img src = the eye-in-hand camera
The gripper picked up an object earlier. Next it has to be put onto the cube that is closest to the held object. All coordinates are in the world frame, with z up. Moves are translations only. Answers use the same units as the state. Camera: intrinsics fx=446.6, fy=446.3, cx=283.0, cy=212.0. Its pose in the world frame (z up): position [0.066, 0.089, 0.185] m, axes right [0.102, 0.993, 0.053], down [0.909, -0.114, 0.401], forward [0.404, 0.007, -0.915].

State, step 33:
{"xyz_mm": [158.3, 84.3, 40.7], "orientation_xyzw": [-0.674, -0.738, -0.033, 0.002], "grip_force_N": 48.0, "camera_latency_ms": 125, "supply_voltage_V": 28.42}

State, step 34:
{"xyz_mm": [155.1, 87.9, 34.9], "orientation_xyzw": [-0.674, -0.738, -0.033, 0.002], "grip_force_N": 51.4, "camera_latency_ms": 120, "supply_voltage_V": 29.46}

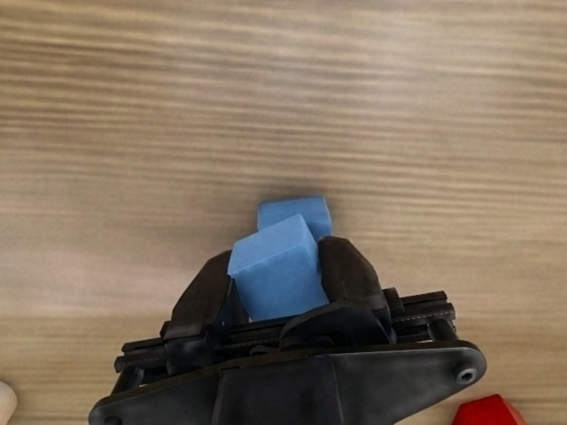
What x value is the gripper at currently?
155.1
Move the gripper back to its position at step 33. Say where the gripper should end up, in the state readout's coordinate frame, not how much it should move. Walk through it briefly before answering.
Now at [155.1, 87.9, 34.9]
Move by [3.2, -3.6, 5.8]
x: 155.1 + 3.2 = 158.3
y: 87.9 - 3.6 = 84.3
z: 34.9 + 5.8 = 40.7
Answer: [158.3, 84.3, 40.7]
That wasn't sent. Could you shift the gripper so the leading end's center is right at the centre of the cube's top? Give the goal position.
[157.4, 94.0, 31.5]
